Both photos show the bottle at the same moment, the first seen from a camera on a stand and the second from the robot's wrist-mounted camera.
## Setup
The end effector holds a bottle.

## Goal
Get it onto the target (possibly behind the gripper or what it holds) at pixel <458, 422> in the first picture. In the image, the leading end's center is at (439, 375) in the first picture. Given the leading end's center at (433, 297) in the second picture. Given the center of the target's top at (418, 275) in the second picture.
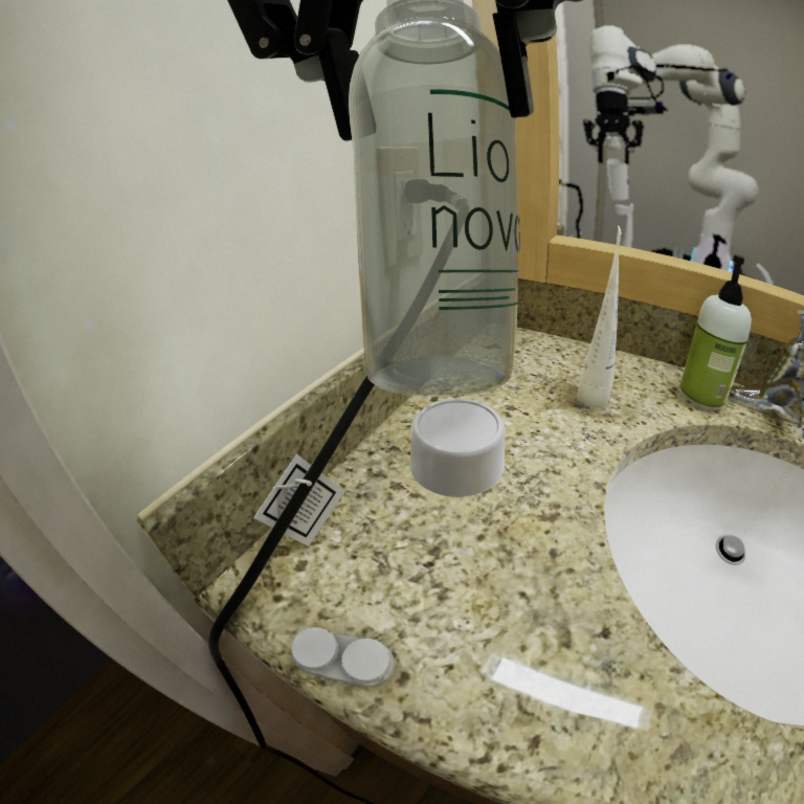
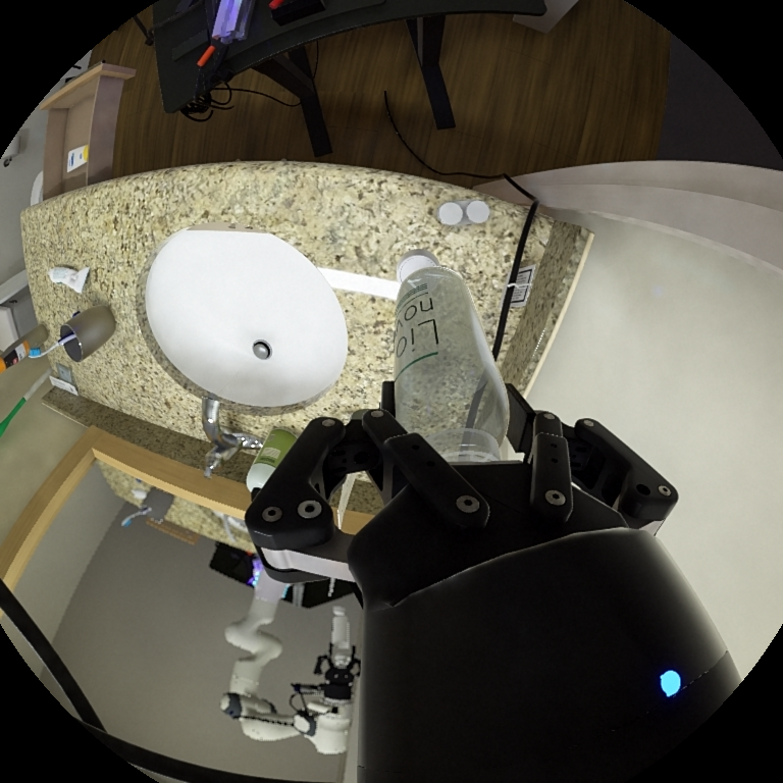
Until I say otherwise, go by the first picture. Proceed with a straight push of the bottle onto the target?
No. Tilt the bottle's tail end 14.7° to the near side, pivoting on its leading end. Shift the bottle 7 mm right and 17 mm to the near side. Then push it straight on.
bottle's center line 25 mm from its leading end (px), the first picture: (438, 310)
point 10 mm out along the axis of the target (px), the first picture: (458, 399)
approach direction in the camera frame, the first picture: [0.06, 0.83, 0.56]
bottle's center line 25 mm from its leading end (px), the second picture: (436, 316)
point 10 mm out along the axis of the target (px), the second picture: (418, 278)
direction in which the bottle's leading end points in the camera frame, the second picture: [0.01, -0.75, 0.66]
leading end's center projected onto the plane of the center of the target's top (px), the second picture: (432, 293)
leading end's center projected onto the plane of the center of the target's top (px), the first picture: (439, 396)
